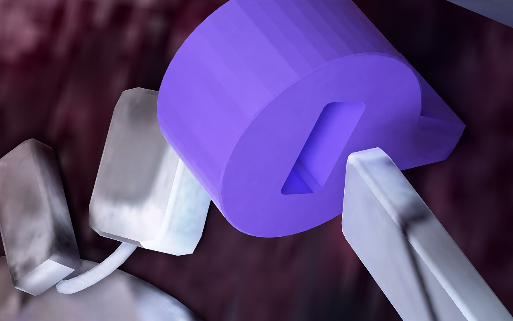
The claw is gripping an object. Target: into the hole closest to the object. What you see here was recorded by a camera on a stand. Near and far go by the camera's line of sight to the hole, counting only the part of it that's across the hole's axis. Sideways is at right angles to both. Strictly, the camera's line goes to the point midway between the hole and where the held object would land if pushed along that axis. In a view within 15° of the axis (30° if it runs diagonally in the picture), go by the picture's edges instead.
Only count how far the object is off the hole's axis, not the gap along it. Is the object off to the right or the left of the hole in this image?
The right

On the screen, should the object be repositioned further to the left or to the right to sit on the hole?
It should be repositioned further to the left.

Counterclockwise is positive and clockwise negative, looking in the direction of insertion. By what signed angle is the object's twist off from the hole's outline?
+20°

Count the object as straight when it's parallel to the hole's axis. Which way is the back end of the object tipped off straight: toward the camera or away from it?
The back end is tipped toward the camera.

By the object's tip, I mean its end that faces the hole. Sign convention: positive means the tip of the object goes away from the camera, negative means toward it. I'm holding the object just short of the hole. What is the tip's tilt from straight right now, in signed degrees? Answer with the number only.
12

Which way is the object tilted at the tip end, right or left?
Right

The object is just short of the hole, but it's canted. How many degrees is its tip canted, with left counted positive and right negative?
-2°

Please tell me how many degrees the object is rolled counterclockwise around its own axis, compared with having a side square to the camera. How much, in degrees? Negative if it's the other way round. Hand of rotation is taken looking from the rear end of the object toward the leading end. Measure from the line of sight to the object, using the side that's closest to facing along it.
-32

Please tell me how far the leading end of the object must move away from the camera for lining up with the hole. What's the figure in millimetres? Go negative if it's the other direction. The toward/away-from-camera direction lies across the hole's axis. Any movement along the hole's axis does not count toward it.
-4.5

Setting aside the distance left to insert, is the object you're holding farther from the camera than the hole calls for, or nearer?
Farther
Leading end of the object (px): (359, 187)
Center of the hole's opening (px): (323, 148)
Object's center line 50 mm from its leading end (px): (423, 275)
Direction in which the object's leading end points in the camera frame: [-0.39, -0.57, 0.73]
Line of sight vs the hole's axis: 56°
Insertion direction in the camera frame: [-0.51, -0.64, 0.58]
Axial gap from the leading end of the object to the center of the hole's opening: 19.5 mm
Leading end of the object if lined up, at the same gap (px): (352, 184)
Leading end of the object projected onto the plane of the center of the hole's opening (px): (330, 152)
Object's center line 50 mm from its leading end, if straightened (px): (440, 284)
